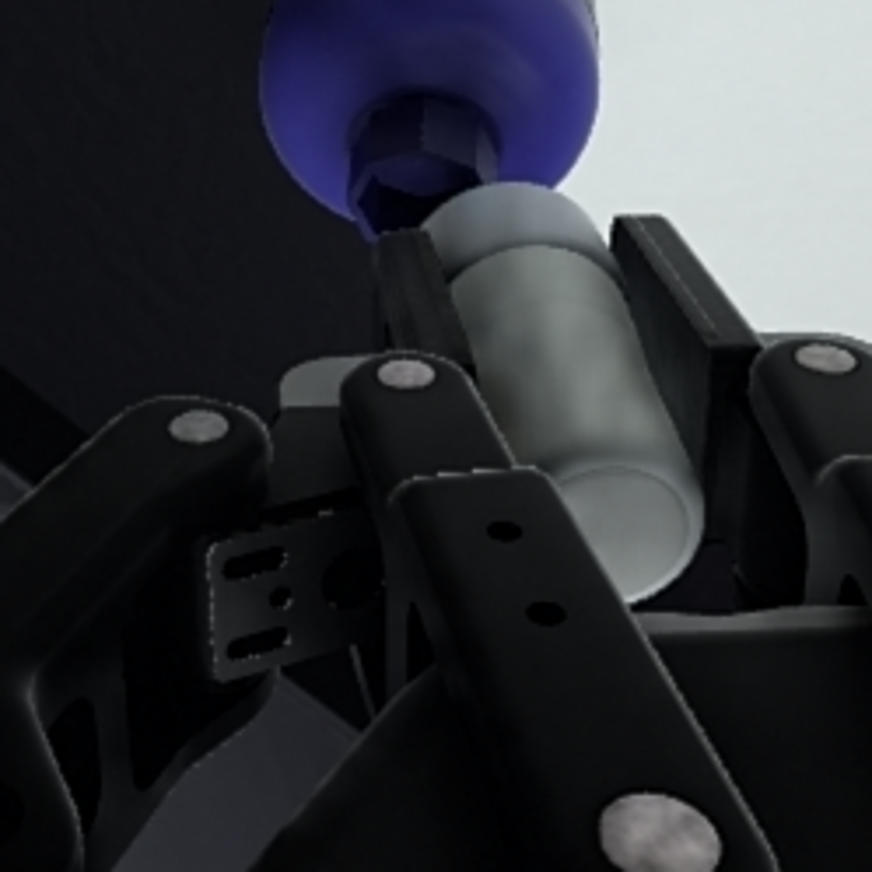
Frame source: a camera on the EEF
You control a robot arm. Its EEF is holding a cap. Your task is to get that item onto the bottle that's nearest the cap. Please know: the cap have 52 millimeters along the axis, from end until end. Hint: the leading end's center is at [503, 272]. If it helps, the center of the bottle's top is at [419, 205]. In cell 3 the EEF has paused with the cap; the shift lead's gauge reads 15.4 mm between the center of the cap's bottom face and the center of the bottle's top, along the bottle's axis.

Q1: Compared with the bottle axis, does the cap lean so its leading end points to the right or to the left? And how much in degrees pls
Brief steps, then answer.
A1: Leading end at [503, 272]
50 mm back along its center line: [602, 526]
If it were straight, that would be at [504, 638]
The difference has a component of 89.2 px to the right
At about 10.79 px/mm, that's 89.2 / 10.79 = 8.3 mm
Its back end leans asin(8.3 / 50) = 10° that way, so its leading end points to the left
Final answer: Left, 10 degrees
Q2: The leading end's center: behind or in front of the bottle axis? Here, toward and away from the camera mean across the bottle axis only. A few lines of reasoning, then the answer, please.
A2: Leading end at [503, 272], bottle at [419, 205]
Gap along the axis ≈ 15.4 mm
Pushed straight on, it lands at [503, 188]
Its miss has a component of 19.0 px toward the viewer
Scale that way ≈ 5.56 px/mm
Offset = 19.0 / 5.56 = 3.4 mm
Final answer: In front
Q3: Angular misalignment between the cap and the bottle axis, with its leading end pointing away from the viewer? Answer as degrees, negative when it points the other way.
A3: +18
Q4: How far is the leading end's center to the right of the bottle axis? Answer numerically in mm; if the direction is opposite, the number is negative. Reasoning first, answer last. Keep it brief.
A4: Leading end at [503, 272], bottle at [419, 205]
Gap along the axis ≈ 15.4 mm
Pushed straight on, it lands at [503, 188]
Its miss has a component of 83.3 px to the right
Scale that way ≈ 7.64 px/mm
Offset = 83.3 / 7.64 = 10.9 mm
Final answer: +10.9
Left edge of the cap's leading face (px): [402, 276]
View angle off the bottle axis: 43 degrees
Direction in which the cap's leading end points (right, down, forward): [-0.02, -0.41, 0.91]
